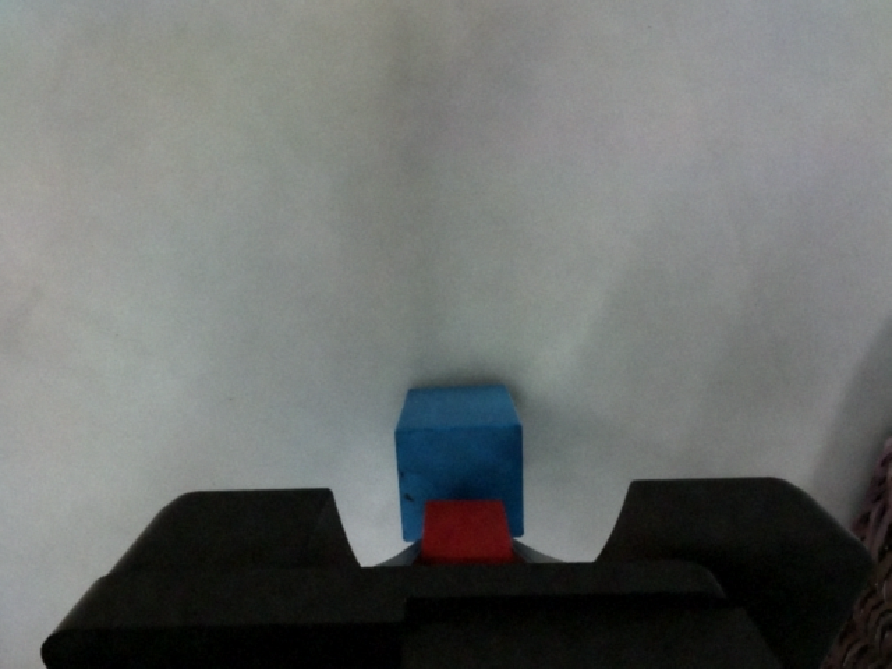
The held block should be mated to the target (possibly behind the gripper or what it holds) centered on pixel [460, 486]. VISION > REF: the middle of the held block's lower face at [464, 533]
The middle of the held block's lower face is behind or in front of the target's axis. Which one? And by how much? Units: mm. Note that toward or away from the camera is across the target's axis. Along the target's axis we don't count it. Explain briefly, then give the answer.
Leading end at [464, 533], target at [460, 486]
Gap along the axis ≈ 9.7 mm
Pushed straight on, it lands at [463, 517]
Its miss has a component of 31.8 px away from the viewer
Scale that way ≈ 2.26 px/mm
Offset = 31.8 / 2.26 = 14.1 mm
Final answer: behind, 14.1 mm

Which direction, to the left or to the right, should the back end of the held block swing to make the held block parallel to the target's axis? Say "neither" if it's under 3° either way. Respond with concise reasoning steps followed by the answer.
Leading end at [464, 533]
10 mm back along its center line: [465, 553]
If it were straight, that would be at [465, 552]
The difference has a component of 0.1 px to the left
At about 2.82 px/mm, that's 0.1 / 2.82 = 0.0 mm
Its back end leans asin(0.0 / 10) = 0° that way
Final answer: neither

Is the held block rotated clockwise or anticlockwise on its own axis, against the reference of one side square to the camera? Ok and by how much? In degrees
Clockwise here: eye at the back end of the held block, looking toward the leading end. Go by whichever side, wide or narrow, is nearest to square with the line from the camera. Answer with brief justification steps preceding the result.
Across its leading end, its midline runs from [426, 534] to [502, 533]
Square to the camera, that would run from [426, 535] to [502, 532]
So it's rolled about 2° clockwise
Final answer: clockwise, 2°

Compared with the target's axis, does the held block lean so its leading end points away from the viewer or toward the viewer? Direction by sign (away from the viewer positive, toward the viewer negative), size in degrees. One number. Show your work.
If it were straight, the held block would be seen about 37° from end-on
It's seen about 39° from end-on
Its back end leans 39 - 37 = 2° away from the viewer, so its leading end points toward the viewer
Final answer: -2
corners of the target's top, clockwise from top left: [393, 430], [522, 424], [524, 539], [402, 543]
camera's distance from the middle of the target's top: 17.2 cm
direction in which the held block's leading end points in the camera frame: [0.01, -0.23, 0.97]
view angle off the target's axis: 32°
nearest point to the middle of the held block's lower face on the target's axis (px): [461, 500]
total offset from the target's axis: 14.0 mm
